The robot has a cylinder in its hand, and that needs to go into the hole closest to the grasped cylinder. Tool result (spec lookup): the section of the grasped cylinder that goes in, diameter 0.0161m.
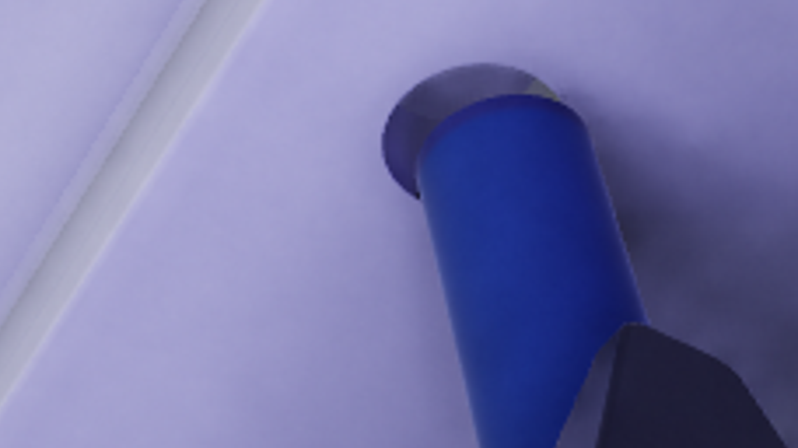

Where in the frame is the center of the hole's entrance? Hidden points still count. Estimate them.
(475,140)

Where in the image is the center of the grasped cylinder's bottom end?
(502,156)

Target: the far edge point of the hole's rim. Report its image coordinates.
(489,209)

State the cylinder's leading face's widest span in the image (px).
179 px

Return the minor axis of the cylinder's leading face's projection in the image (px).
123 px

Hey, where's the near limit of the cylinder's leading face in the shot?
(491,93)

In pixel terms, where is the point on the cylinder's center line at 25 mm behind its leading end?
(560,369)

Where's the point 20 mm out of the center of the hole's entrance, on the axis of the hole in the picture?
(503,289)

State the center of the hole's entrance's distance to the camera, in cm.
19.4 cm

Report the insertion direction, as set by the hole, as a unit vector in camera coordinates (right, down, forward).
[-0.12, -0.65, 0.75]

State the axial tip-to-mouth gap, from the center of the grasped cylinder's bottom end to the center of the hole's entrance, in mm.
2.6 mm

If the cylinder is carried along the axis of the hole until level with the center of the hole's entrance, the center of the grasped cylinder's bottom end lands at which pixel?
(499,138)

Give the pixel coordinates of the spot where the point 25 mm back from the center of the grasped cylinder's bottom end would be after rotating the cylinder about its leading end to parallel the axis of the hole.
(541,350)

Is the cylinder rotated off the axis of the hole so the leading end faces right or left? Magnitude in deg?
Left, 3°

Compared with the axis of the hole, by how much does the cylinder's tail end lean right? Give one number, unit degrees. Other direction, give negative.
3

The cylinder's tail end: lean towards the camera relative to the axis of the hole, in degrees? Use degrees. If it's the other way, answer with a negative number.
-6

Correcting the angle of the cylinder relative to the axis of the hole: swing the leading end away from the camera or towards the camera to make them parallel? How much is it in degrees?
Away, 6°
